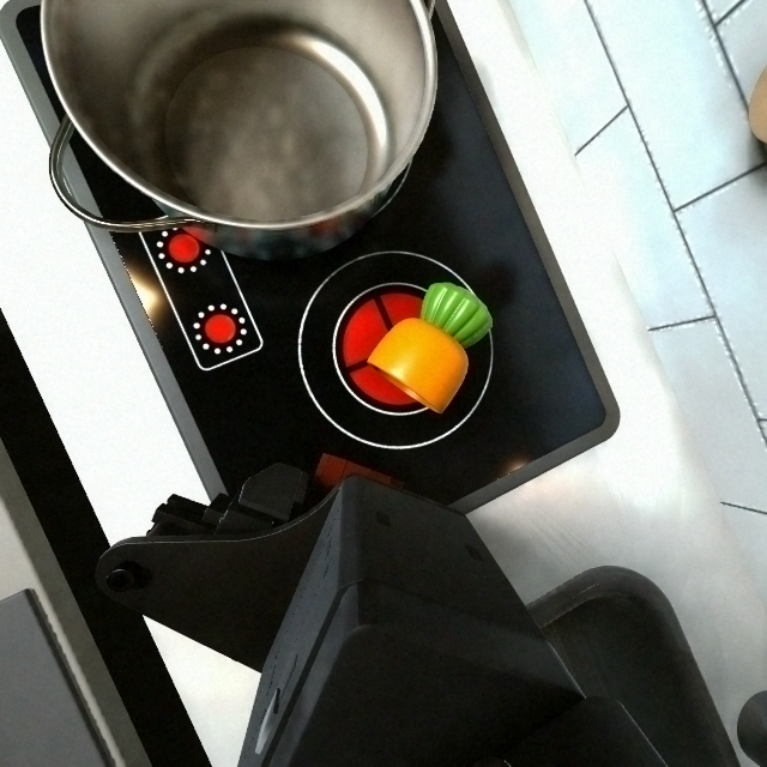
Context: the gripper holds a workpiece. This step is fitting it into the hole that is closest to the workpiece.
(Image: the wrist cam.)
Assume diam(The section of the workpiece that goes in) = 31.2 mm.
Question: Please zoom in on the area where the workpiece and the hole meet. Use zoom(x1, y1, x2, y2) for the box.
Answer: zoom(240, 270, 520, 550)
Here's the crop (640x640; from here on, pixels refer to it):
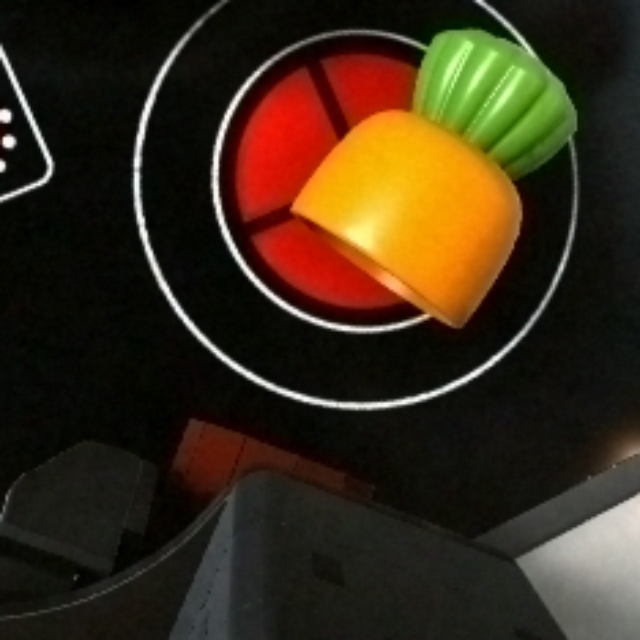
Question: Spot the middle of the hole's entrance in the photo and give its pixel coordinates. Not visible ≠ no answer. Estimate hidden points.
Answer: (374, 270)
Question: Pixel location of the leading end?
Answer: (284, 451)
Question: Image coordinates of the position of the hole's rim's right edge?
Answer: (451, 324)
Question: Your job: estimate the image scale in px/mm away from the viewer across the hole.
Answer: 0.4
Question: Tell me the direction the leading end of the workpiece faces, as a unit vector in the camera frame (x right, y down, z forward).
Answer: [0.35, -0.91, 0.24]
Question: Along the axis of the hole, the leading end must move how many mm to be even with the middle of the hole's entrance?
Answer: 33.4 mm
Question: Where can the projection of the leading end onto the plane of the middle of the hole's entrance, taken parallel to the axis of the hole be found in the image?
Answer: (402, 283)
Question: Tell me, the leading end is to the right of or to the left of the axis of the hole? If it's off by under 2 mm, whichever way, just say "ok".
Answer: right
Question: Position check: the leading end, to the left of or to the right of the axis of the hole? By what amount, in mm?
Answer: right, 5.3 mm
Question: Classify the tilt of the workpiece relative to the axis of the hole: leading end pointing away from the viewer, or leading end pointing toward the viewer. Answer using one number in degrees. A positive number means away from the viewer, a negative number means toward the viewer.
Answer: 11
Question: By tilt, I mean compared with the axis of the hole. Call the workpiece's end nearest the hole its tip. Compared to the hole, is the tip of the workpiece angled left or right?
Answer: Left.
